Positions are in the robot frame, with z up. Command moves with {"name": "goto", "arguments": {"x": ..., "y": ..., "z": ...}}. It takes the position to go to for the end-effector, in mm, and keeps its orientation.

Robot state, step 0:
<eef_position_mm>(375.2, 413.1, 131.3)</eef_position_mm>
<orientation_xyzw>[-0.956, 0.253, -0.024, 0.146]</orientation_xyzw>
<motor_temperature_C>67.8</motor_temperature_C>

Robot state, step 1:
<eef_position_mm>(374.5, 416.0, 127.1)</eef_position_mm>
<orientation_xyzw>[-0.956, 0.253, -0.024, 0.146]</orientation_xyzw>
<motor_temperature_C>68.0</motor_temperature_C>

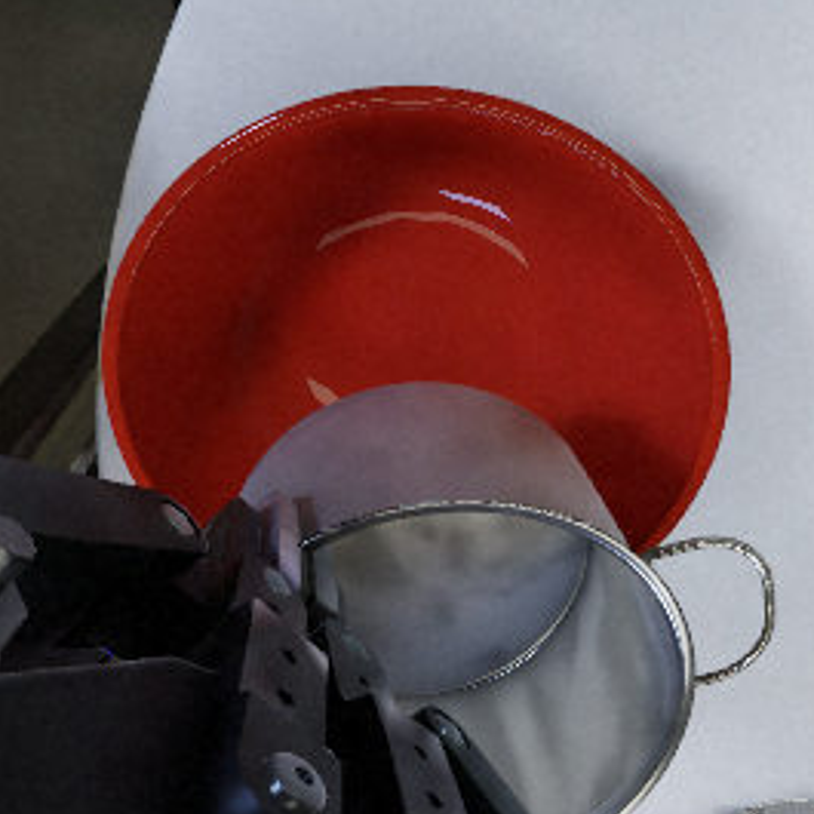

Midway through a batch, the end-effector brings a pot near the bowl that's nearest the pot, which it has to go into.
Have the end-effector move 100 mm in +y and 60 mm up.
{"name": "goto", "arguments": {"x": 374.5, "y": 516.0, "z": 187.1}}

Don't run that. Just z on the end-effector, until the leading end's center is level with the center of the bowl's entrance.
{"name": "goto", "arguments": {"x": 374.5, "y": 416.0, "z": 102.2}}

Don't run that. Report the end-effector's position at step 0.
(375.2, 413.1, 131.3)
